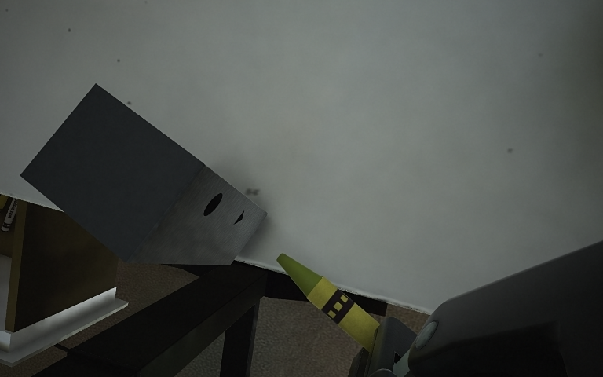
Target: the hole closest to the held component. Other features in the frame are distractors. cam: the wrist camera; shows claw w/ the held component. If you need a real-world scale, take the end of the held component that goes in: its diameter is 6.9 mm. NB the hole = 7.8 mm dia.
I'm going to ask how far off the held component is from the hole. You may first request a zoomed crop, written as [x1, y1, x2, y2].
[160, 130, 390, 360]
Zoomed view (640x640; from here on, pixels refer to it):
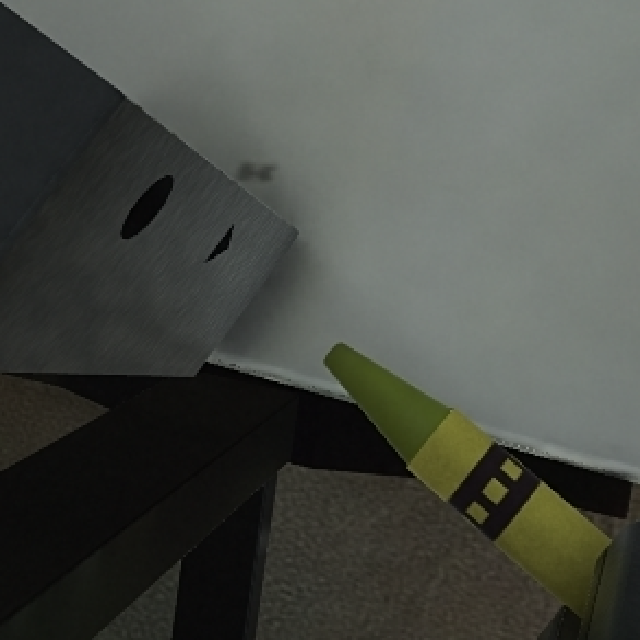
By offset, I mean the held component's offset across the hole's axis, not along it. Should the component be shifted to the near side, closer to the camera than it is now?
Yes
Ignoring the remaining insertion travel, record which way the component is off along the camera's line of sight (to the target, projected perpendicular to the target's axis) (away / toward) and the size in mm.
Away, 9.3 mm
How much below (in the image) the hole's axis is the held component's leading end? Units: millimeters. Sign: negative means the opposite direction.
0.4
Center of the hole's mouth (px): (147, 207)
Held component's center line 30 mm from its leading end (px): (557, 546)
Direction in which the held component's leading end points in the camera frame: [-0.76, -0.61, 0.20]
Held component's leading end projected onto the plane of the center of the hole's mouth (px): (166, 226)
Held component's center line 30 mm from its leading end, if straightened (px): (567, 531)
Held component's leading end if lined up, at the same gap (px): (324, 341)
